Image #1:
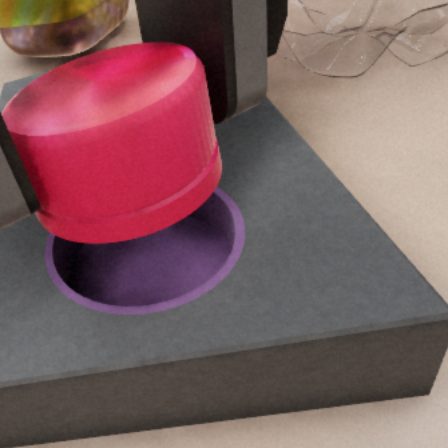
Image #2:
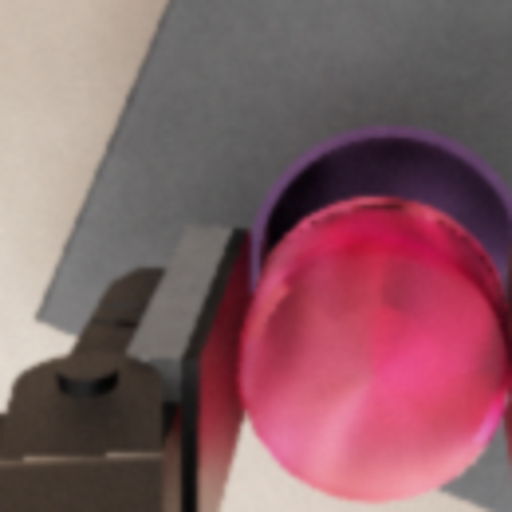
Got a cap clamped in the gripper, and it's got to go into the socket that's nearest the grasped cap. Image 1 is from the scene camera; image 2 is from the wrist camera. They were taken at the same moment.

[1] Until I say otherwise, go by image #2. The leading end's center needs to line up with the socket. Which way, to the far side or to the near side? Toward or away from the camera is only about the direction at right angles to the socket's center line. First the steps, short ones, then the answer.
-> Image #2: leading end at [378, 322], socket at [388, 263]
Image #1: leading end at [123, 178], socket at [138, 231]
Let g be the gap along the axis, d the offset away from image #2's camera, and s the offset to the right in image #2
s ≈ -1.0 mm
In image #2 it looks 6.8 mm out along the axis: 0.36 g + 0.93 d + 0.01 s = 6.8
In image #1 it looks 8.7 mm out along the axis: 0.74 g - 0.63 d + 0.23 s = 8.7
Solving: g = 13.8 mm, d = 2.0 mm
Answer: near side

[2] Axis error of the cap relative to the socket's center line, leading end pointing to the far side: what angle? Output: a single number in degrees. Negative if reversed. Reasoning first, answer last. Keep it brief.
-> Leading end at [378, 322]
10 mm back along its center line: [376, 354]
If it were straight, that would be at [377, 359]
The difference has a component of 5.2 px to the near side
At about 8.51 px/mm, that's 5.2 / 8.51 = 0.6 mm
Its back end leans asin(0.6 / 10) = 3° that way, so its leading end points to the far side
Answer: 3
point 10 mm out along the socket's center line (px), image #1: [127, 188]
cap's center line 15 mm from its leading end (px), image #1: [97, 93]
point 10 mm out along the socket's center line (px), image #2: [387, 294]
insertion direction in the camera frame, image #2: [0.03, -0.17, 0.99]
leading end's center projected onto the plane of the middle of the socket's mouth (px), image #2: [380, 278]
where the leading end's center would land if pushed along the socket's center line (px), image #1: [139, 239]
